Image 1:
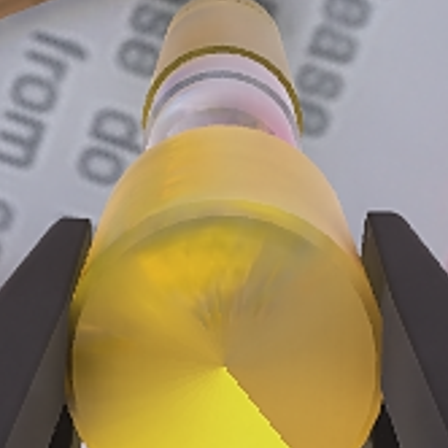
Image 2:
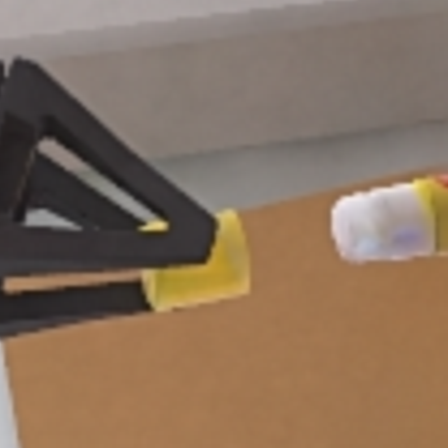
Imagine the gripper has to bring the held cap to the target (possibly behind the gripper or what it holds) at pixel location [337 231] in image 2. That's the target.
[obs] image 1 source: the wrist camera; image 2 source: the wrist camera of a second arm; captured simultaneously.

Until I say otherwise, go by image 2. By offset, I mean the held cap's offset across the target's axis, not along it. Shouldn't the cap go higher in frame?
Yes
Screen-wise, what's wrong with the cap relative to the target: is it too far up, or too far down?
It's too far down on the screen.
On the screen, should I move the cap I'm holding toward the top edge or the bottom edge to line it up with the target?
top
